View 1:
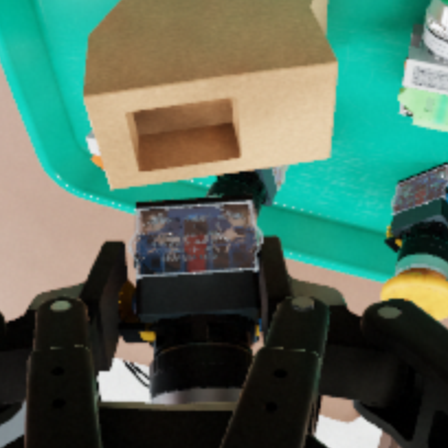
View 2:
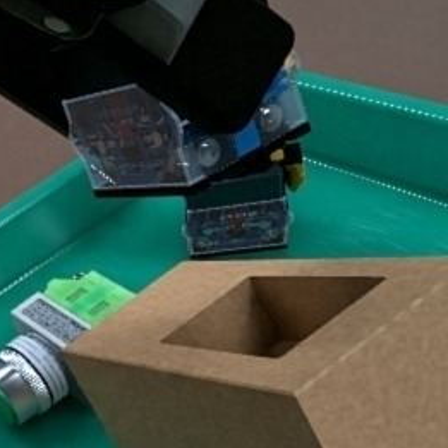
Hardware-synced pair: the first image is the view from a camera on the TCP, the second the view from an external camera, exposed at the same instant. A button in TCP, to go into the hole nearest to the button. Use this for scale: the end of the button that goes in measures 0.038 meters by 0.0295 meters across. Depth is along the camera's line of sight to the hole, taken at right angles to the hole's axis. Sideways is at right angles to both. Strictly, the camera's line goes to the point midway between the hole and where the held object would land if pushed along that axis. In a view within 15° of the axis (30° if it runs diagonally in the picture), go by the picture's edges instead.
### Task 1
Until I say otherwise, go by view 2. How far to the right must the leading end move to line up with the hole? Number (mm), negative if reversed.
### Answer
-1.3
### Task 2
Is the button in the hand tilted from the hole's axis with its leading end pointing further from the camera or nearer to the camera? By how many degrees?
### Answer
0°
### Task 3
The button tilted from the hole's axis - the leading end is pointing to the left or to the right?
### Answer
left
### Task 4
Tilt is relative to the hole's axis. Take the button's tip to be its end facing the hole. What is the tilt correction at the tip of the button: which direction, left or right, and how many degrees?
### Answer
Right, 8°
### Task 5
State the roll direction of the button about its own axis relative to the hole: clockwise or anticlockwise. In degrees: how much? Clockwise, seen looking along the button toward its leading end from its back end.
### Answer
1° clockwise
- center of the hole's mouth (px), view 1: (185, 136)
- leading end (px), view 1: (197, 222)
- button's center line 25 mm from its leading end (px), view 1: (200, 295)
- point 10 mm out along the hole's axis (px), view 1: (188, 156)
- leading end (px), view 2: (194, 168)
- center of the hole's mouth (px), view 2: (262, 312)
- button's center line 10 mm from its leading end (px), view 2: (180, 126)
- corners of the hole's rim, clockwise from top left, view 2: (157, 342), (249, 275), (389, 276), (278, 359)
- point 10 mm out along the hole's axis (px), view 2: (243, 277)
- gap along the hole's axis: 38.1 mm
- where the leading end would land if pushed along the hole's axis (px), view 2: (267, 309)
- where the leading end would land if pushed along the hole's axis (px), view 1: (186, 139)
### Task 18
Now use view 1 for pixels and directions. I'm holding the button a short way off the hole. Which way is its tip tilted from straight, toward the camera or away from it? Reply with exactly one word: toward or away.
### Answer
toward
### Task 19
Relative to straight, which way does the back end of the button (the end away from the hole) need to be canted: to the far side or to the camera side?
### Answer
Camera side
